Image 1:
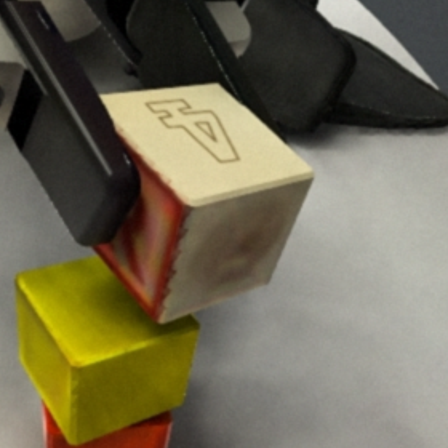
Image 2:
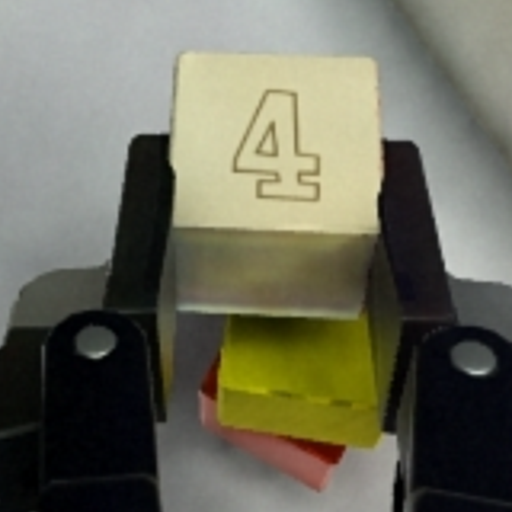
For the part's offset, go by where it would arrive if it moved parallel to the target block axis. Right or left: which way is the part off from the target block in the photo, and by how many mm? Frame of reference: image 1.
Right, 12.4 mm

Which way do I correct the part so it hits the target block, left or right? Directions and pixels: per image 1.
left

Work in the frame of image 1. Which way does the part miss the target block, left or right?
right

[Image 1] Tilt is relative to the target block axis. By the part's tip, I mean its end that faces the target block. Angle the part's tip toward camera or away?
toward

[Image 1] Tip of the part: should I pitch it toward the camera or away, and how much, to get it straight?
Toward, 4°

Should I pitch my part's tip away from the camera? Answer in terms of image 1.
No.

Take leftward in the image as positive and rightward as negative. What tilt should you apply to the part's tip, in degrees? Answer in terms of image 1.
-4°

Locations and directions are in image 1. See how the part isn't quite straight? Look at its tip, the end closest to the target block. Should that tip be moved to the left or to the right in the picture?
Right

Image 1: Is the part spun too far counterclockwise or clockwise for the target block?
Counterclockwise

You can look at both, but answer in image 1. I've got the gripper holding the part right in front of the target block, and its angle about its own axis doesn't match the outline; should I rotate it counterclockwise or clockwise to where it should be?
Rotate it 6° clockwise.
